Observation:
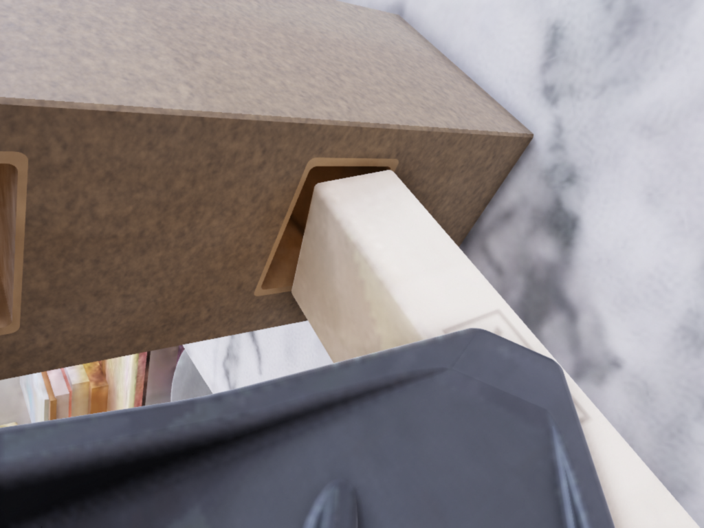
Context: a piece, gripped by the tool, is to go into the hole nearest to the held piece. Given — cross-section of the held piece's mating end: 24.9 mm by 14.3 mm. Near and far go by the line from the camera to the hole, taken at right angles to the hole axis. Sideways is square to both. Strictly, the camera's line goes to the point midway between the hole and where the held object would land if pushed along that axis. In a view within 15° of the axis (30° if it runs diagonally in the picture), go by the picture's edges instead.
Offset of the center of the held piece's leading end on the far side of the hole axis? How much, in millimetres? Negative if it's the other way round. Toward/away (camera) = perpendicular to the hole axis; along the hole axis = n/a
-0.3
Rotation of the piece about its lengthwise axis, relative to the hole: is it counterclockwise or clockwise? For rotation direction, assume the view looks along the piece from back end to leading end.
counterclockwise
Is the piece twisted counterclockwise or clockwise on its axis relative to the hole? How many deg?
counterclockwise, 11.2°
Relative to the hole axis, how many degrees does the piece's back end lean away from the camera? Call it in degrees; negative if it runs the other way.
-0.8
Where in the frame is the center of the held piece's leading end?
x=337, y=233
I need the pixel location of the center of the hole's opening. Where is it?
x=324, y=230
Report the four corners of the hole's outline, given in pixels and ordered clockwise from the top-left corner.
x=311, y=165, x=392, y=166, x=333, y=279, x=259, y=290
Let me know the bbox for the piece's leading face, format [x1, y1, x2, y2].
[288, 166, 392, 292]
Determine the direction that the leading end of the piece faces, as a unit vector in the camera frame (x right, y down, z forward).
[-0.49, -0.69, 0.53]
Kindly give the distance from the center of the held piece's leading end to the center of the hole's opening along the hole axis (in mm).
2.3 mm
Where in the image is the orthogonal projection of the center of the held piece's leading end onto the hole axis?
x=330, y=239
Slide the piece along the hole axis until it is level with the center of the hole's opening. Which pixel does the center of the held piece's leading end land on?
x=331, y=223
